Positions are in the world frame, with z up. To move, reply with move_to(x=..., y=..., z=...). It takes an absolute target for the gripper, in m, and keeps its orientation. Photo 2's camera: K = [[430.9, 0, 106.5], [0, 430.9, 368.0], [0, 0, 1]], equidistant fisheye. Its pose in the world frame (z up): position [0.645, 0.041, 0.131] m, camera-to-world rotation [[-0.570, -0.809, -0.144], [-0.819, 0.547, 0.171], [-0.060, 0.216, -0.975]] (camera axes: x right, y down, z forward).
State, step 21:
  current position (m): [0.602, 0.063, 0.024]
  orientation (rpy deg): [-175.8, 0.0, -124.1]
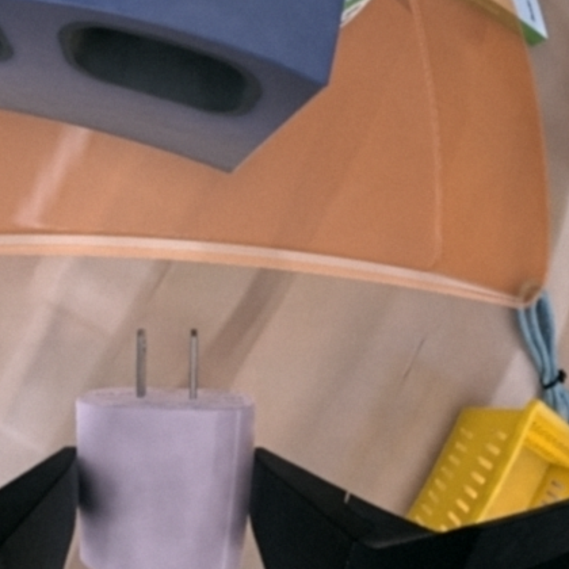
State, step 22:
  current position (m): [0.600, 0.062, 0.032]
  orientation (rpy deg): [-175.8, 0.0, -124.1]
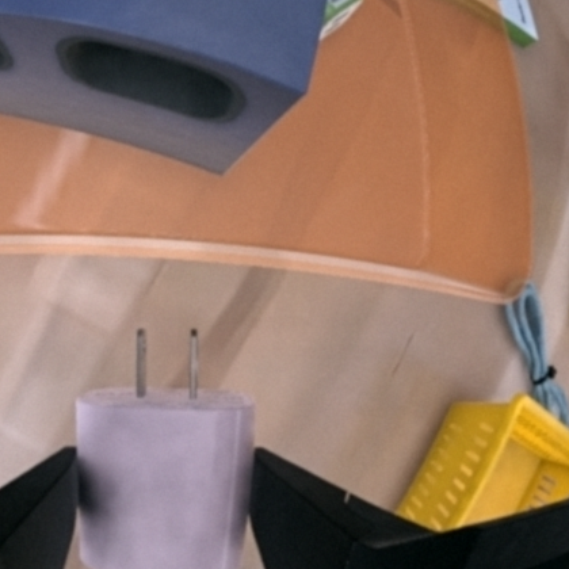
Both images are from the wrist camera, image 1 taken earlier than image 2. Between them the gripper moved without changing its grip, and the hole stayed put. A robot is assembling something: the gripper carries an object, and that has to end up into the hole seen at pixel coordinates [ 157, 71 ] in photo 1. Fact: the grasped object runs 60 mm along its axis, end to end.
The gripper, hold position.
move_to(x=0.600, y=0.062, z=0.032)

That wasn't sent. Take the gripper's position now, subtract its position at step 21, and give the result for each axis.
[-0.002, -0.001, 0.008]
